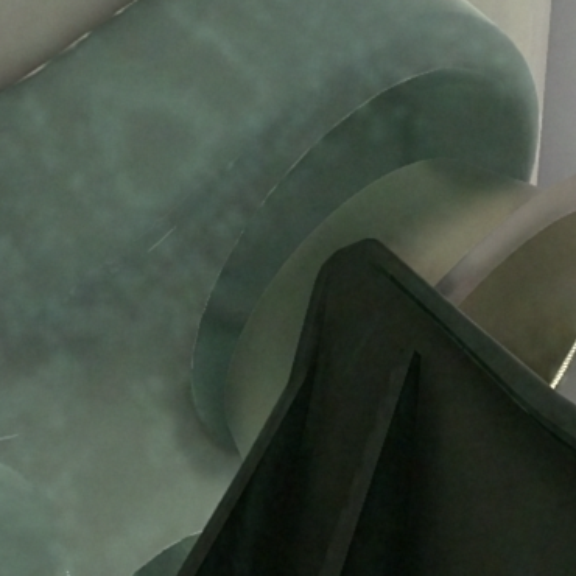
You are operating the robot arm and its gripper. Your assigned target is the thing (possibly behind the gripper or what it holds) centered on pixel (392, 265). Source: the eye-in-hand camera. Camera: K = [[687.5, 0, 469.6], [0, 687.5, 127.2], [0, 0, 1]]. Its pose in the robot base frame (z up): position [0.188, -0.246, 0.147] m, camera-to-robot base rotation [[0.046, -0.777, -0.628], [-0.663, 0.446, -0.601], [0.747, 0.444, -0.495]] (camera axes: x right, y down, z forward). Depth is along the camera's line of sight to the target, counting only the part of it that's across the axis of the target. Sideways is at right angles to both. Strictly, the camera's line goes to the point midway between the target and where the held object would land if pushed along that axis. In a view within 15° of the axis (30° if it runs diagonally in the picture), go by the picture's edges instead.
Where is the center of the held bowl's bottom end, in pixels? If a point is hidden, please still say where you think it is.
(371, 300)
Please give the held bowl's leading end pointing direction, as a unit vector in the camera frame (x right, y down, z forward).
[-0.74, -0.47, 0.49]
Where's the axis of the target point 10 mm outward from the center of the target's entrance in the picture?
(417, 284)
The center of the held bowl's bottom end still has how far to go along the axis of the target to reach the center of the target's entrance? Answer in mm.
2.3 mm
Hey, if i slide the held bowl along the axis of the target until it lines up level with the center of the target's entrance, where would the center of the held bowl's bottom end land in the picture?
(365, 296)
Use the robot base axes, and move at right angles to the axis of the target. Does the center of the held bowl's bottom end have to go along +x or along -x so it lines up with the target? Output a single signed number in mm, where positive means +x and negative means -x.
+4.4
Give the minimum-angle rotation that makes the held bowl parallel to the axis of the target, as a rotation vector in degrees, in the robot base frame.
[1, 1, 0]
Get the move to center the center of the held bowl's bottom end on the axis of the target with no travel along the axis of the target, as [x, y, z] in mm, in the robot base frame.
[4.4, -10.6, 0.0]
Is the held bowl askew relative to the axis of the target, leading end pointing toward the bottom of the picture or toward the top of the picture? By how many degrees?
up, 1°
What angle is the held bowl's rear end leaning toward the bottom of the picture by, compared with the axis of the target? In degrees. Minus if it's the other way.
+1
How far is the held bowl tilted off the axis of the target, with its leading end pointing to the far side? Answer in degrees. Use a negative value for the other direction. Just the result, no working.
-1
